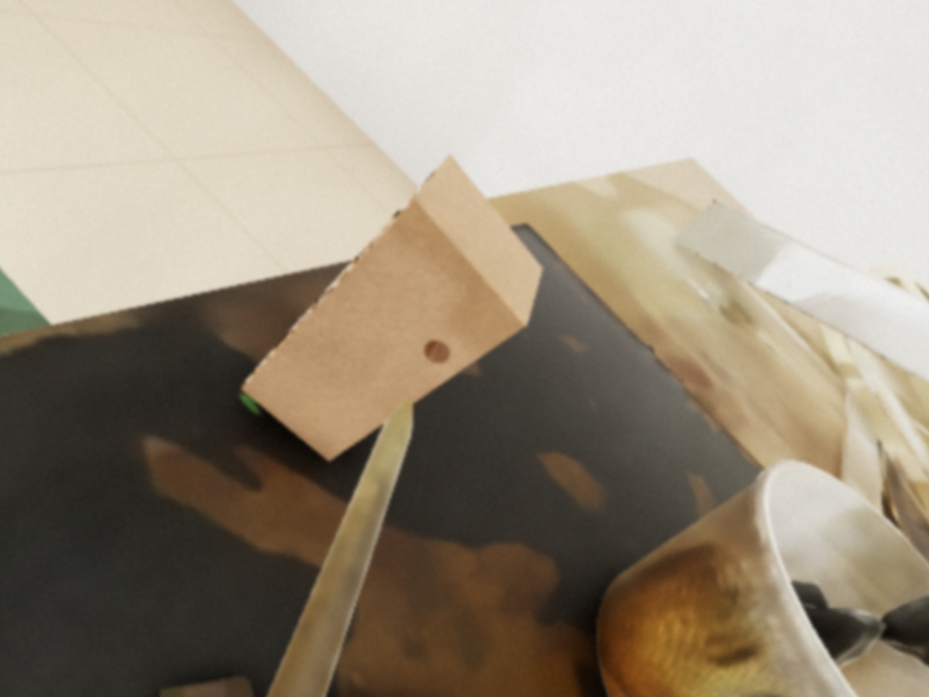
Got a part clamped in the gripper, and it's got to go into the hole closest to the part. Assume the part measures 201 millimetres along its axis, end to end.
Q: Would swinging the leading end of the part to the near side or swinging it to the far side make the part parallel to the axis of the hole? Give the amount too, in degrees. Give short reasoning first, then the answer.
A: If it were straight, the part would be seen about 42° from end-on
It's seen about 29° from end-on
Its tail end leans 42 - 29 = 13° to the near side, so its leading end points to the far side
=> 13° to the near side
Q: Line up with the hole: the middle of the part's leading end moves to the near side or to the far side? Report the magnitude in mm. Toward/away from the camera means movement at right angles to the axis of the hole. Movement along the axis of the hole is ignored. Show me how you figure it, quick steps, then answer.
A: Leading end at (407, 402), hole at (436, 352)
Gap along the axis ≈ 30.2 mm
Pushed straight in, it lands at (441, 332)
Its miss has a component of 19.3 px to the near side
Scale that way ≈ 3.16 px/mm
Offset = 19.3 / 3.16 = 6.1 mm
=> 6.1 mm to the far side
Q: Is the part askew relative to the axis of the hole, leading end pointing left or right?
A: Left
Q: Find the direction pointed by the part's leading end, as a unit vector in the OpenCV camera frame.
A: [0.16, -0.56, 0.81]
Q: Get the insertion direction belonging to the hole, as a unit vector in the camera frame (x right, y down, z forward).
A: [0.29, -0.69, 0.66]
